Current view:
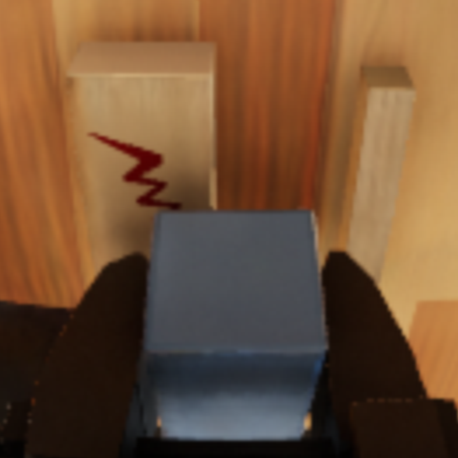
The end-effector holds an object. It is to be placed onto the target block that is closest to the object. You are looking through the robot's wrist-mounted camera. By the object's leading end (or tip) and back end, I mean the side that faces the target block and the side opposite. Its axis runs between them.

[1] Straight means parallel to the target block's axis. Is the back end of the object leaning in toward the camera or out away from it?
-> away
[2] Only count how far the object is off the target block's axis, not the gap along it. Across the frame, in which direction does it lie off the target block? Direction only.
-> right
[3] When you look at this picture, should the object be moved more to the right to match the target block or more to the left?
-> left
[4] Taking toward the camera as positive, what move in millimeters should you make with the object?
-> 14.0 mm
